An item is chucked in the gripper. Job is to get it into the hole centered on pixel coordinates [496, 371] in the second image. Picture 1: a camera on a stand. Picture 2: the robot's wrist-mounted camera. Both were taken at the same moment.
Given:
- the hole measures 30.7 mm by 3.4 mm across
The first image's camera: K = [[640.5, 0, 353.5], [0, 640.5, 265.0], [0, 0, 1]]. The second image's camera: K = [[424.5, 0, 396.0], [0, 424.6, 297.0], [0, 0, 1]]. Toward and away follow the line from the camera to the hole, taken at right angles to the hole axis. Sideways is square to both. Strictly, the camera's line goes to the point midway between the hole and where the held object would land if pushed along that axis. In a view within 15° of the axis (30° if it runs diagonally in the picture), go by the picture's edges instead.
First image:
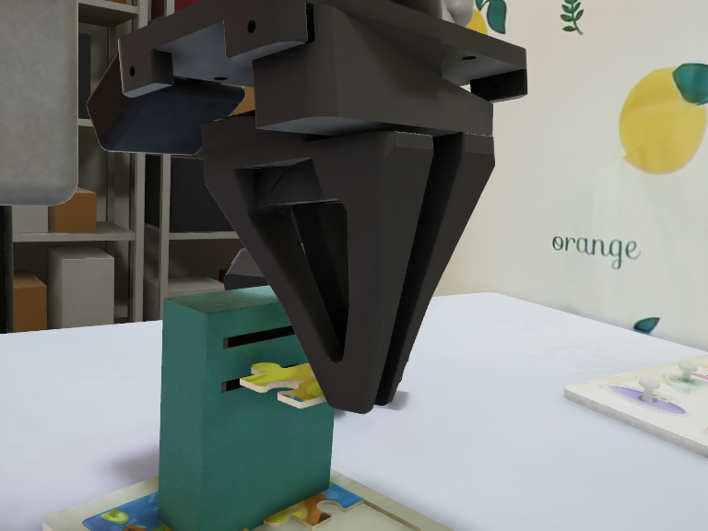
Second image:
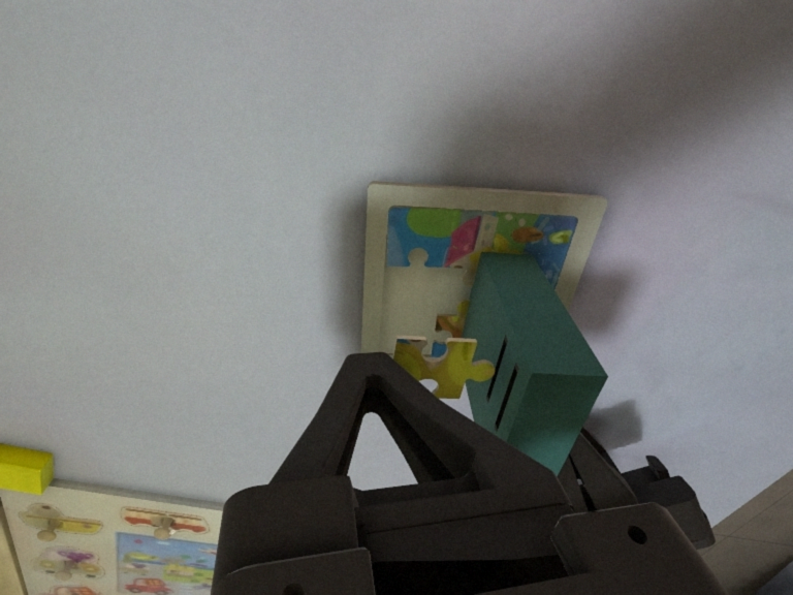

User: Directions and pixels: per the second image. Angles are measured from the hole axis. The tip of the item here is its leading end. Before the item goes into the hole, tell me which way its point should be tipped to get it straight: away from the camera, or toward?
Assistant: Toward
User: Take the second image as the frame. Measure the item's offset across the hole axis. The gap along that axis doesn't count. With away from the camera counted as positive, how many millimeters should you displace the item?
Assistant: 8.4 mm
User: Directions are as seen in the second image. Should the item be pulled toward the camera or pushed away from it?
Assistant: pushed
